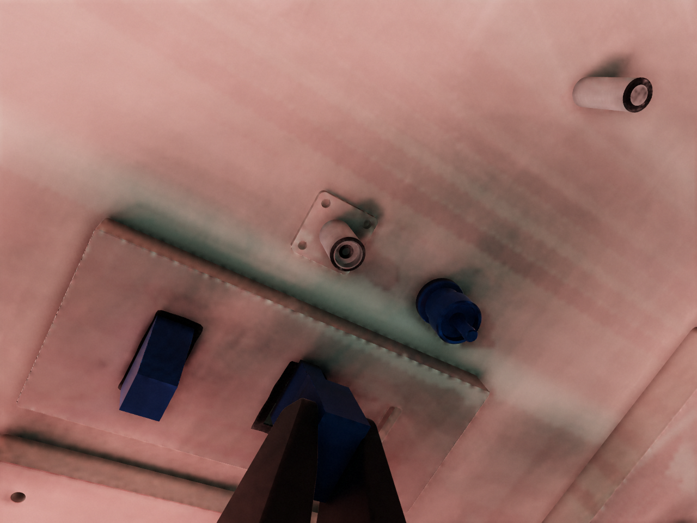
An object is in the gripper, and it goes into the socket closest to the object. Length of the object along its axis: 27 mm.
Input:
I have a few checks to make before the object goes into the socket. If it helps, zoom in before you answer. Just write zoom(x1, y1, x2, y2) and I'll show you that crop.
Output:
zoom(220, 290, 400, 470)
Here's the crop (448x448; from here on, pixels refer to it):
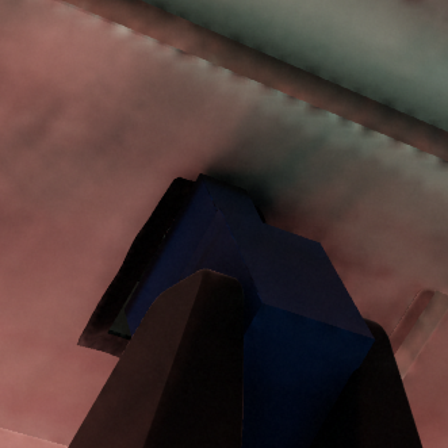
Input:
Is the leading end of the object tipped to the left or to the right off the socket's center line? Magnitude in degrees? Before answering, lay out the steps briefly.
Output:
Leading end at (197, 253)
20 mm back along its center line: (243, 370)
If it were straight, that would be at (226, 380)
The difference has a component of 19.0 px to the right
At about 10.87 px/mm, that's 19.0 / 10.87 = 1.7 mm
Its tail end leans asin(1.7 / 20) = 5° that way, so its leading end points to the left
Answer: 5° left
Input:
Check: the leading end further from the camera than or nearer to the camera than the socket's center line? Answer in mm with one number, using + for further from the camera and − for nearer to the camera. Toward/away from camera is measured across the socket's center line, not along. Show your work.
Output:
Leading end at (197, 253), socket at (185, 280)
Gap along the axis ≈ 1.0 mm
Pushed straight in, it lands at (196, 248)
Its miss has a component of 28.0 px nearer to the camera
Scale that way ≈ 7.6 px/mm
Offset = 28.0 / 7.6 = 3.7 mm
Answer: -3.7
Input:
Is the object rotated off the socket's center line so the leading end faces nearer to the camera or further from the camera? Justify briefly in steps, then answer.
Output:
If it were straight, the object would be seen about 36° from end-on
It's seen about 35° from end-on
Its tail end leans 36 - 35 = 1° nearer to the camera, so its leading end points further from the camera
Answer: Further
